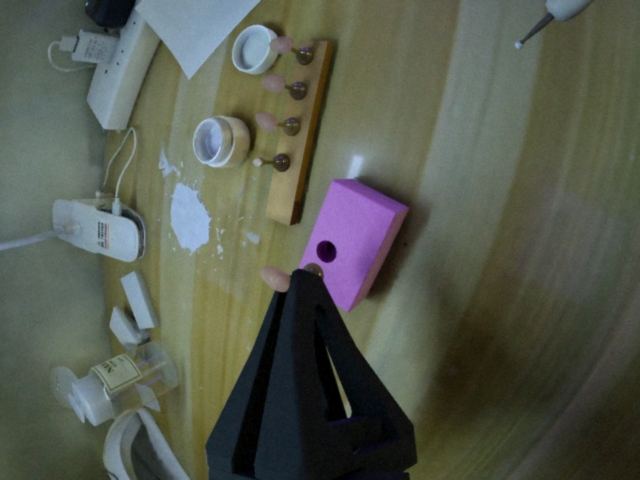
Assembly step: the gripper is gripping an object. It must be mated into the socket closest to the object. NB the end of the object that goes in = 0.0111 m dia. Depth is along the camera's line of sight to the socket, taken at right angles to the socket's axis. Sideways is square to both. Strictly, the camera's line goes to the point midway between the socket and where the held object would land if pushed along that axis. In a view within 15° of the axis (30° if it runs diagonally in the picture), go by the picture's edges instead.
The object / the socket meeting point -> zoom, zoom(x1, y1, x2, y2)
zoom(250, 200, 390, 340)
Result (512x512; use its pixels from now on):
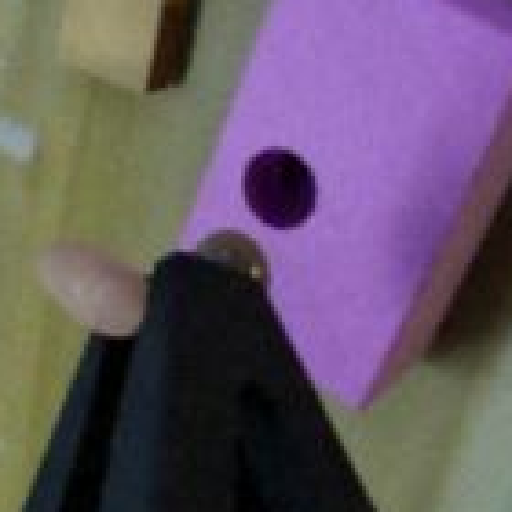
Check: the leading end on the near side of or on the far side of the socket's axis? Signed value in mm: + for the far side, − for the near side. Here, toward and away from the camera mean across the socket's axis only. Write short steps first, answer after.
Leading end at [233, 276], socket at [279, 189]
Gap along the axis ≈ 26.2 mm
Pushed straight in, it lands at [329, 225]
Its miss has a component of 29.5 px to the near side
Scale that way ≈ 6.18 px/mm
Offset = 29.5 / 6.18 = 4.8 mm
So: -4.8
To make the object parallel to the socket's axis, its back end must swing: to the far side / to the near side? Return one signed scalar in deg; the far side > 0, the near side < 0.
-1
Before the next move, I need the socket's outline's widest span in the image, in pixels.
84 px
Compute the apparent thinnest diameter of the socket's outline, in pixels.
71 px
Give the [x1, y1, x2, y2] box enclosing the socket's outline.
[242, 147, 316, 229]
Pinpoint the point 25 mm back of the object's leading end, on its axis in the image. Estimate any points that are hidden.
[89, 290]
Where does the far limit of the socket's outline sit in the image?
[247, 205]
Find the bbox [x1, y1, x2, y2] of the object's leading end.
[197, 230, 271, 322]
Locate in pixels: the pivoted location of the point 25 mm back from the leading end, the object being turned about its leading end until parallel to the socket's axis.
[111, 341]
